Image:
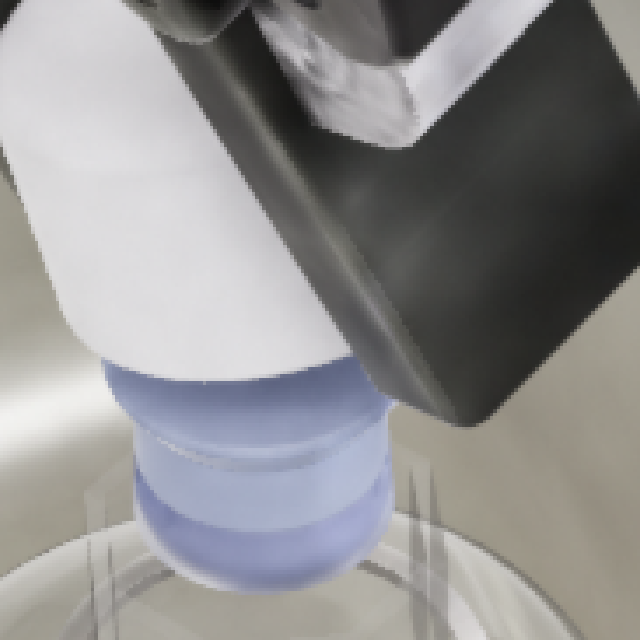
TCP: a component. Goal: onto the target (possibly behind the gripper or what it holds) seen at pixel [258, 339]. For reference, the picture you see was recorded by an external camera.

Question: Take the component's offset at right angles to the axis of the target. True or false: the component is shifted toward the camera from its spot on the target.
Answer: False
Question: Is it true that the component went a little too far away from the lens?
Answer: Yes
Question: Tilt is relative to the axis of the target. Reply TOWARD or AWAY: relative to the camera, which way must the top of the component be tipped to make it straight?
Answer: TOWARD
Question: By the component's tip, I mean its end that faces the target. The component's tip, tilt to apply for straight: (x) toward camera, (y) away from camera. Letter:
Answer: y
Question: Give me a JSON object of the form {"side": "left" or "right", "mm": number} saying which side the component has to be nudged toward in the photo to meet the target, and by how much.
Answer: {"side": "left", "mm": 2.6}
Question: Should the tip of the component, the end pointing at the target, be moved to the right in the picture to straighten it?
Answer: No
